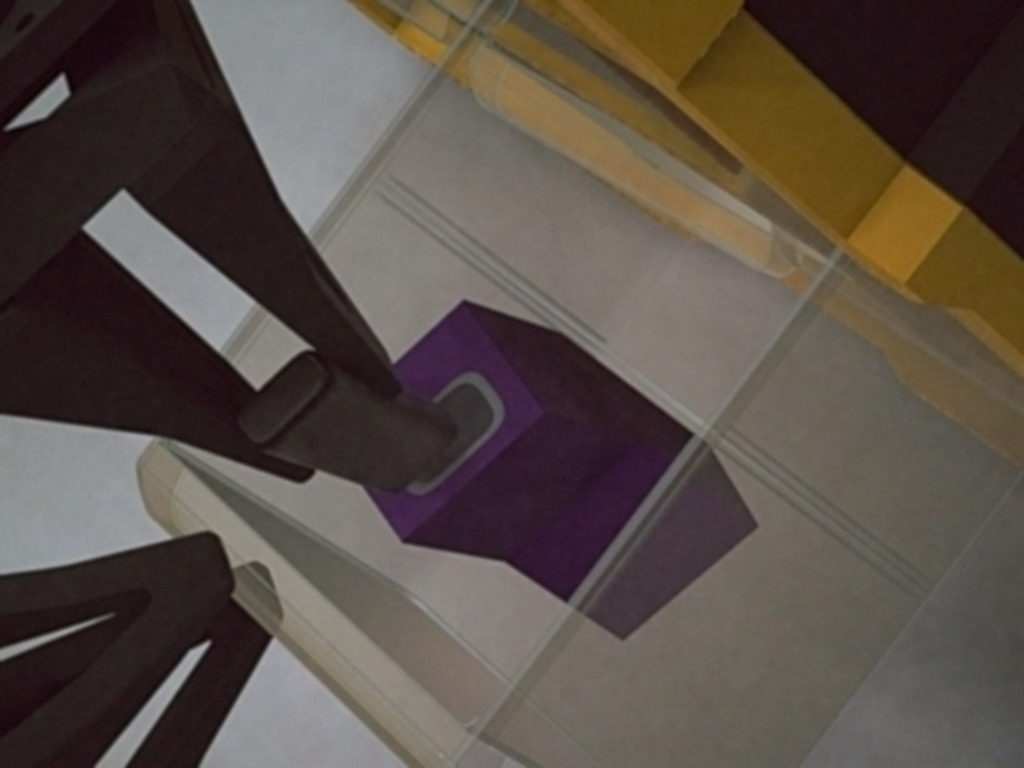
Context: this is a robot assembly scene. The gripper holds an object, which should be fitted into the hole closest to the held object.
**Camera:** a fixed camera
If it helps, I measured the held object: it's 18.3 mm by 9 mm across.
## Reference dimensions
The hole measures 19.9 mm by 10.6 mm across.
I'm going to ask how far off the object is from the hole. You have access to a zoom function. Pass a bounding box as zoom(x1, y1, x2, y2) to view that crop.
zoom(260, 270, 640, 650)
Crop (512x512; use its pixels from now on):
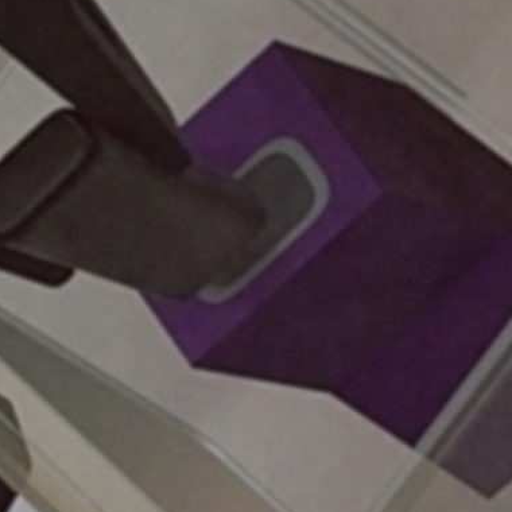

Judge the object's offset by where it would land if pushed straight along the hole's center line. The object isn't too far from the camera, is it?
Yes, it is.

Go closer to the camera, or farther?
Closer.

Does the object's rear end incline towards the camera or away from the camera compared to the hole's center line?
Towards

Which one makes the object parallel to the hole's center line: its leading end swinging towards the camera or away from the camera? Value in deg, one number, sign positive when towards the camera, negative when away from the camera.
4

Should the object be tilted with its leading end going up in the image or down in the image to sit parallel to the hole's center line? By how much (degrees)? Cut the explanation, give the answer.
3 degrees up

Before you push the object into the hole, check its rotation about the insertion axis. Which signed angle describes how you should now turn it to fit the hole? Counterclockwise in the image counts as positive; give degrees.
-2°

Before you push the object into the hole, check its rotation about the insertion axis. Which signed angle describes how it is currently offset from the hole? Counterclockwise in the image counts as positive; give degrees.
+2°

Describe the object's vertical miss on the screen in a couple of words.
Too far down

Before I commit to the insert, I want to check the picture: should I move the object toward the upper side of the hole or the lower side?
Move it toward the upper side in the picture.

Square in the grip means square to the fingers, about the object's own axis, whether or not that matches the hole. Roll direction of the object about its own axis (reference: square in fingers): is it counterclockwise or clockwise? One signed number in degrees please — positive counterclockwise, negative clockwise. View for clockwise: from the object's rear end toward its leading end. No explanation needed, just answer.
0

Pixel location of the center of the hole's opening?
(249, 220)

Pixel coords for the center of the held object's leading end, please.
(211, 243)

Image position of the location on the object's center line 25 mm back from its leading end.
(137, 214)

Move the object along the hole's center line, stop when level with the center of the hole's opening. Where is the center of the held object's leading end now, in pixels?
(230, 247)

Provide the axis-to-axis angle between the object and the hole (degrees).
5
